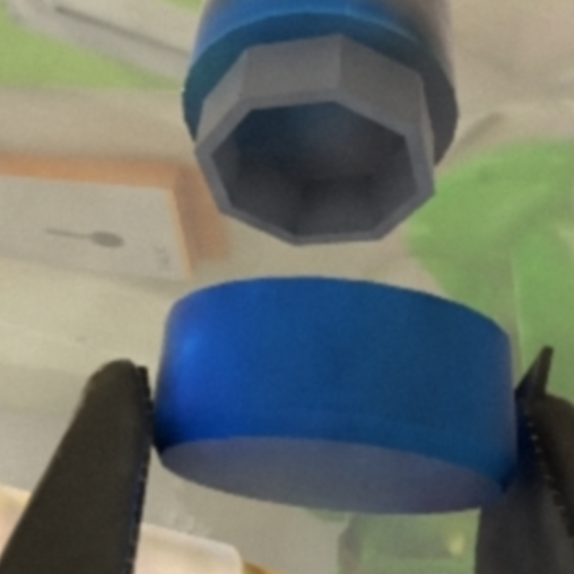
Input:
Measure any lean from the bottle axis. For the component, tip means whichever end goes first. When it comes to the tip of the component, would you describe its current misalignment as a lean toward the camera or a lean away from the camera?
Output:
Toward

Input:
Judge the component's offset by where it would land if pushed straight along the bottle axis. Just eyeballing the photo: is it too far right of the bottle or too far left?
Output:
It's too far right.

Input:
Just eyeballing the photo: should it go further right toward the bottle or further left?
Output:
It should go further left.

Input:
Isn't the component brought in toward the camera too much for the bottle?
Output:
No

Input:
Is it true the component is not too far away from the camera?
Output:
No
